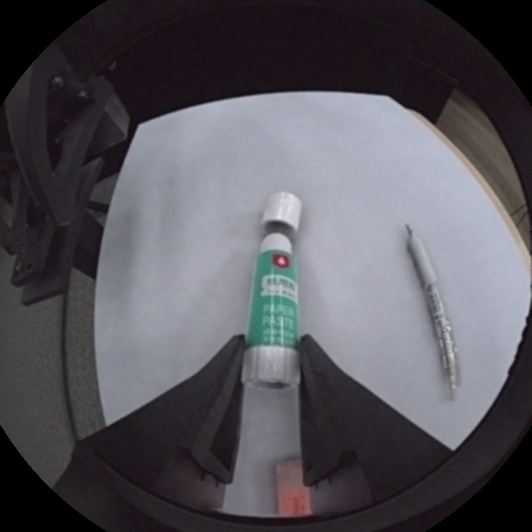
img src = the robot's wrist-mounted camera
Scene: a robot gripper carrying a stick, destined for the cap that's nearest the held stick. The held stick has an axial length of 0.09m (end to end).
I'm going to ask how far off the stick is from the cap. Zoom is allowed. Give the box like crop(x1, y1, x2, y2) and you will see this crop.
crop(190, 210, 330, 350)
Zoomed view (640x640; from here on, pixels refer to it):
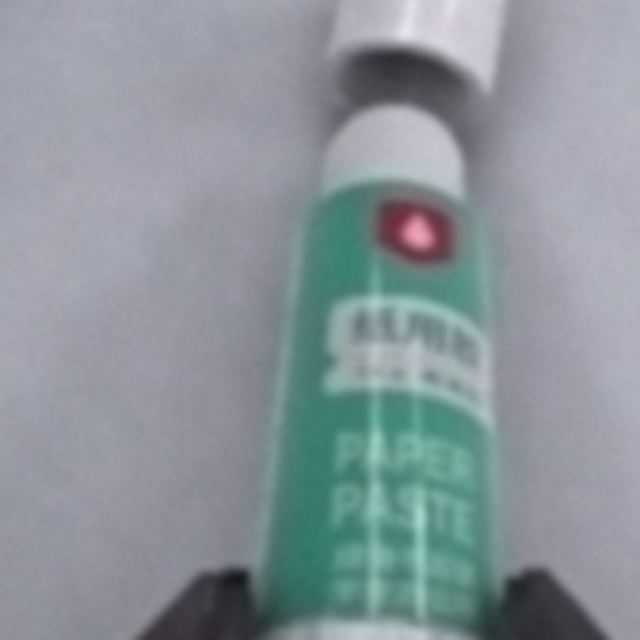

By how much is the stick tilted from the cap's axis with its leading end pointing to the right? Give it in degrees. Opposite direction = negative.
-7

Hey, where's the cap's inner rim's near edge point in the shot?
(413, 51)

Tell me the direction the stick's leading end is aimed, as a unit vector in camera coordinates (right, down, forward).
[0.06, -0.73, 0.68]

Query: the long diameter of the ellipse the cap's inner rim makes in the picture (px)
139 px

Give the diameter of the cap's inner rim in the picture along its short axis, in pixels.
77 px

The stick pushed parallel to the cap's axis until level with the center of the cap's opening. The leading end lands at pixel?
(407, 95)

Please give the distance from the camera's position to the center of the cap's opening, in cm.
14.7 cm

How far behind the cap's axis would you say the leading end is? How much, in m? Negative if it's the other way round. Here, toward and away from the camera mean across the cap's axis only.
0.0010

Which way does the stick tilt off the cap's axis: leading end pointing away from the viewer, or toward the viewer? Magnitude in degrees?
Away, 19°

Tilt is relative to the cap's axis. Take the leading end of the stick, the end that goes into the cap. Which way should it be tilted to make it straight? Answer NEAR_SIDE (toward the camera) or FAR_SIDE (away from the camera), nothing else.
NEAR_SIDE

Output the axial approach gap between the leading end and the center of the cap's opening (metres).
0.0101 m

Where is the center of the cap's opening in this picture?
(404, 91)

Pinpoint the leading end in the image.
(394, 152)
